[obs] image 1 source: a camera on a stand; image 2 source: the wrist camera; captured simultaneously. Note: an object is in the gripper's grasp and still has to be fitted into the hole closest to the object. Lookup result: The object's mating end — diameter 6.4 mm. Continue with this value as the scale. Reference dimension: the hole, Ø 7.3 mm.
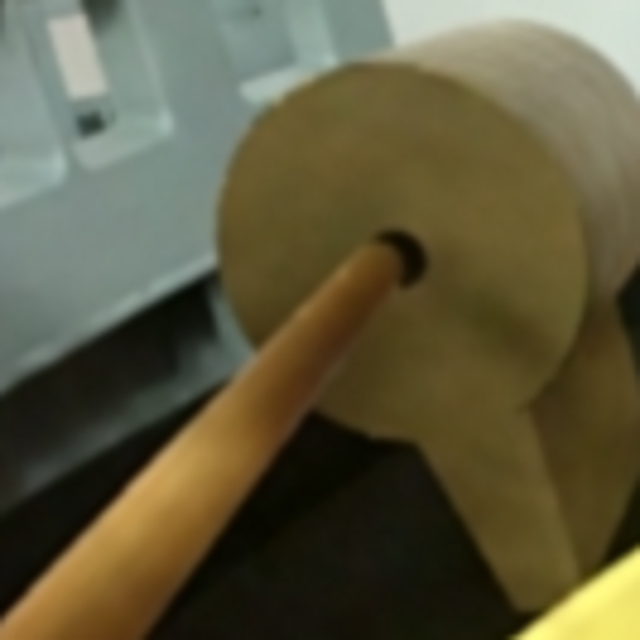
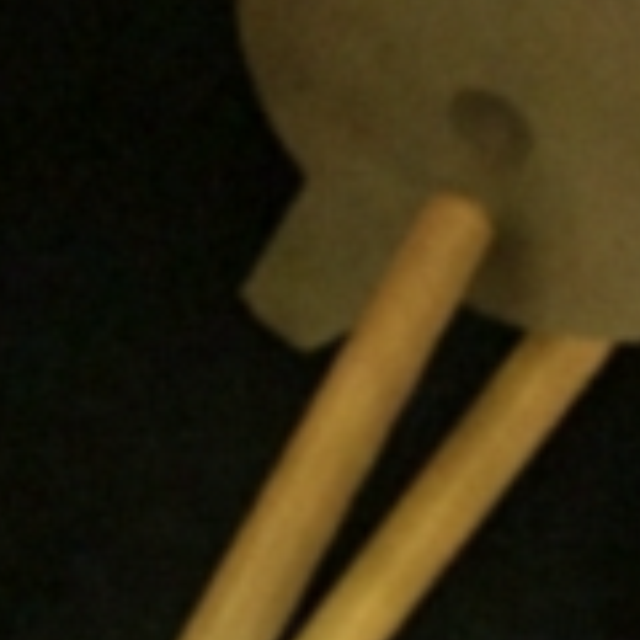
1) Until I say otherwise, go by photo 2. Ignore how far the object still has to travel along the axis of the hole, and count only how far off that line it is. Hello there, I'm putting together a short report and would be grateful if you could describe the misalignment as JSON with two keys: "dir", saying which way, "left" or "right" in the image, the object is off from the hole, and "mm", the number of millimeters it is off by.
{"dir": "right", "mm": 2}
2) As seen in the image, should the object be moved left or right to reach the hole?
Left
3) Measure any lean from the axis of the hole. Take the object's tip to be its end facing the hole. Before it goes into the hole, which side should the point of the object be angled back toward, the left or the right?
It should be angled back toward the right.
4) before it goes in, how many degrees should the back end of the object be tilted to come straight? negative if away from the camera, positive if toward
+5.6°
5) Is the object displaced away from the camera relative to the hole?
No
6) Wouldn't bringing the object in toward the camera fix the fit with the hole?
No
